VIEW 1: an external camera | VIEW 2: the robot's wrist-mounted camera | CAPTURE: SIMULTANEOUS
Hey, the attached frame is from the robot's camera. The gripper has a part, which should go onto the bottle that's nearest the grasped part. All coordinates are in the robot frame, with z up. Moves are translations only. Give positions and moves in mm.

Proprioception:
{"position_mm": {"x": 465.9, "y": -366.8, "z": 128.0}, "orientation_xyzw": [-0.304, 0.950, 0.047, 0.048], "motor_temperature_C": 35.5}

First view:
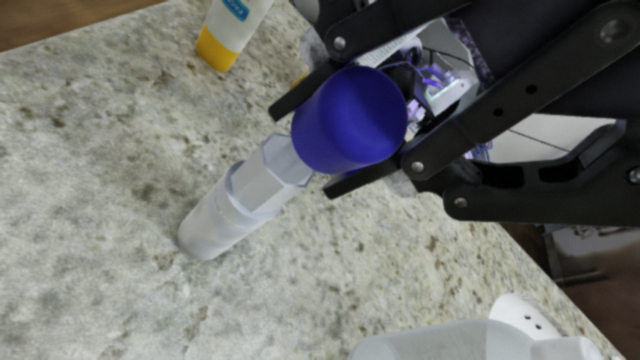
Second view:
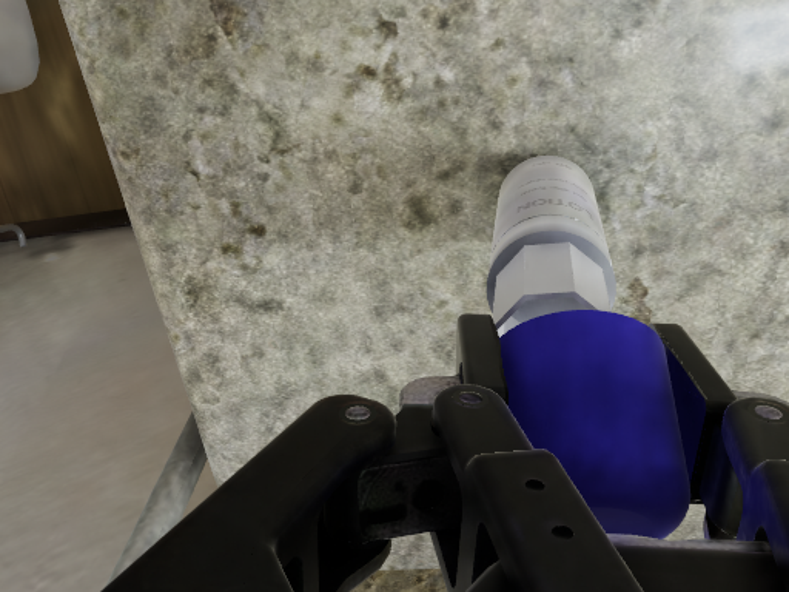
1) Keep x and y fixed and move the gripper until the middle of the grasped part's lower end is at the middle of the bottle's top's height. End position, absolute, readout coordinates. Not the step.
{"x": 465.9, "y": -366.8, "z": 106.7}
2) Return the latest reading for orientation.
[-0.304, 0.950, 0.047, 0.048]
